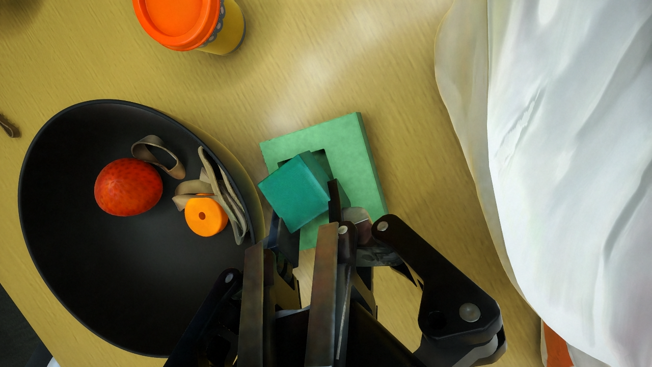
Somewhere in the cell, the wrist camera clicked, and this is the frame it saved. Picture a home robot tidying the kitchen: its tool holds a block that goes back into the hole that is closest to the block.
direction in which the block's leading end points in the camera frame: [0.21, -0.22, 0.95]
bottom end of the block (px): (306, 186)
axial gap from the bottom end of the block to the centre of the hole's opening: 6.4 mm
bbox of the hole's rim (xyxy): [276, 148, 341, 215]
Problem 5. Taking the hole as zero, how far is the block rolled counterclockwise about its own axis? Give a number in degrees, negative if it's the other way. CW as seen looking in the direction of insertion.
18
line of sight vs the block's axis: 20°
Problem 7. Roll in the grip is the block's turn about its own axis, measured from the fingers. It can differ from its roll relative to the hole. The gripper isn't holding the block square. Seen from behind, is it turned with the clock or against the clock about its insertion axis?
It's turned against the clock.
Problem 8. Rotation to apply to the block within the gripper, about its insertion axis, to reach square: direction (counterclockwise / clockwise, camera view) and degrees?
clockwise, 12°
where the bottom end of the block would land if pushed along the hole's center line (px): (308, 183)
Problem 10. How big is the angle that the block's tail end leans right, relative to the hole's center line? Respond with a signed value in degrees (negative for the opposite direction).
0
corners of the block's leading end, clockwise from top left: (271, 176), (309, 149), (341, 195), (302, 220)
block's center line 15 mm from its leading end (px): (299, 191)
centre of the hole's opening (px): (308, 182)
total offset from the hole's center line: 0.6 mm
